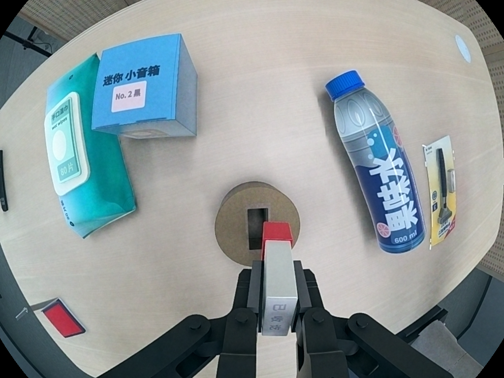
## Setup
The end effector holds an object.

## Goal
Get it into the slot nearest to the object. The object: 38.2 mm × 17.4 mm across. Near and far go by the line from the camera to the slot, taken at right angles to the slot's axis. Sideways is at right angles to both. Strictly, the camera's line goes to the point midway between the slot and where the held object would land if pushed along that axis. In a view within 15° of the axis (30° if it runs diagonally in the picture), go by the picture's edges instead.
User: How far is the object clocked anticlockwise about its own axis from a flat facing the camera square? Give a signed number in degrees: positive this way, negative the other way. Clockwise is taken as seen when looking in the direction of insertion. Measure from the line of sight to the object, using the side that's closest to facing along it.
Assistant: -8
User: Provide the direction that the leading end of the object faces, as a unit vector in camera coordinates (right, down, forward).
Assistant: [0.06, -0.30, 0.95]
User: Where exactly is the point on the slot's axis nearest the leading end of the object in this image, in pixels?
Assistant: [263, 246]
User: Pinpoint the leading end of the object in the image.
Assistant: [274, 245]
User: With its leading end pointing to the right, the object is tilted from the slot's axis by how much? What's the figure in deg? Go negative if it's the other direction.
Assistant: 11
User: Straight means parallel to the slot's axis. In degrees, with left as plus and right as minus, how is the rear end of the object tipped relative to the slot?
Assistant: +11°
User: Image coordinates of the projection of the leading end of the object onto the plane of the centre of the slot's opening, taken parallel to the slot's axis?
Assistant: [267, 229]
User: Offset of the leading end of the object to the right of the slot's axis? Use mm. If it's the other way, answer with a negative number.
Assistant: 7.4
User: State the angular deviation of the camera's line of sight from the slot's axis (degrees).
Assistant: 21
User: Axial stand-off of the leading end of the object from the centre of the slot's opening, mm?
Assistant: Can't tell exactly from this far: roughly 20 to 39 mm. A closer look would settle it.
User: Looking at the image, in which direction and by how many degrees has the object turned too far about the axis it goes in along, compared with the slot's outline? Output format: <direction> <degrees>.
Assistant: clockwise 4
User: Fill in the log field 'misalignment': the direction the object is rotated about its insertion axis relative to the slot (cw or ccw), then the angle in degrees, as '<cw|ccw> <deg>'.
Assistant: cw 4
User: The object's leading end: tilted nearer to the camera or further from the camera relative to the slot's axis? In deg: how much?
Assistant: 6 degrees nearer
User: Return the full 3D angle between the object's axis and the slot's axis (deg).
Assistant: 12
